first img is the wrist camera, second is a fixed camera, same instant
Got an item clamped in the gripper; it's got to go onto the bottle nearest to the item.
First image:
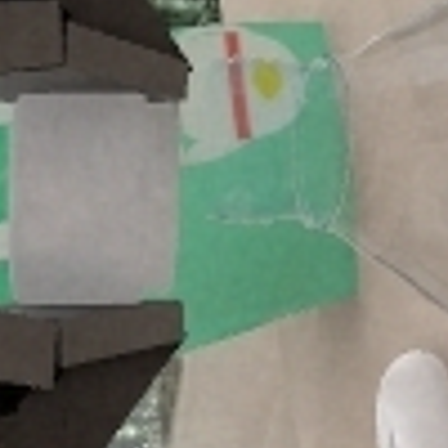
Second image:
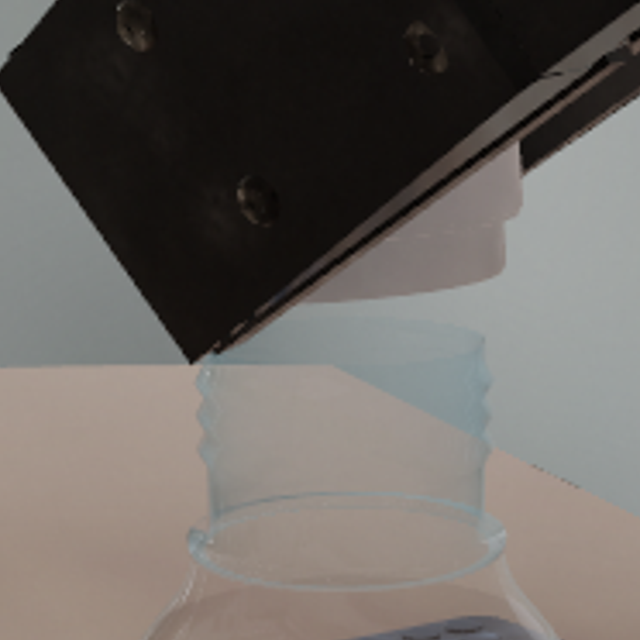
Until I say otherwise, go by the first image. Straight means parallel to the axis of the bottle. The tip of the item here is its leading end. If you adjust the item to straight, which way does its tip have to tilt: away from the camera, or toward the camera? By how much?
Away from the camera, 4 degrees

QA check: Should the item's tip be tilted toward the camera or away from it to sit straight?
The tip should be tilted 4° away from the camera.

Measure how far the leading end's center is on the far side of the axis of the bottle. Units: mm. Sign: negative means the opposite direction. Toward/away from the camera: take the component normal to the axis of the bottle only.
-3

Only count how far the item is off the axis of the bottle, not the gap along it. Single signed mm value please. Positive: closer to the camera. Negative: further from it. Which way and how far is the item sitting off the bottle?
3

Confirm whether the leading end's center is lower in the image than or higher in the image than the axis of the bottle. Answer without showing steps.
lower

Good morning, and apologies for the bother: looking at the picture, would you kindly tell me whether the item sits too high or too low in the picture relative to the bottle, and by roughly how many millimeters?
Too low, by 9 mm
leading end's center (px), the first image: (169, 198)
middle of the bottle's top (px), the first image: (223, 139)
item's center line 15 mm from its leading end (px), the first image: (73, 198)
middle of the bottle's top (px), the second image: (345, 363)
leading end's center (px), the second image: (332, 280)
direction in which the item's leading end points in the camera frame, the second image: [0.06, 0.98, 0.19]
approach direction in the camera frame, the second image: [0.01, 0.98, 0.21]
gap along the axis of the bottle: 9 mm
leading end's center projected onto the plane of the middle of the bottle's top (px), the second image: (334, 384)
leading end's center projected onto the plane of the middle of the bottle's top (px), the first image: (224, 198)

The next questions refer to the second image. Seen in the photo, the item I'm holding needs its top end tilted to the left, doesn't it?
No

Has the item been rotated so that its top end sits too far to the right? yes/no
no
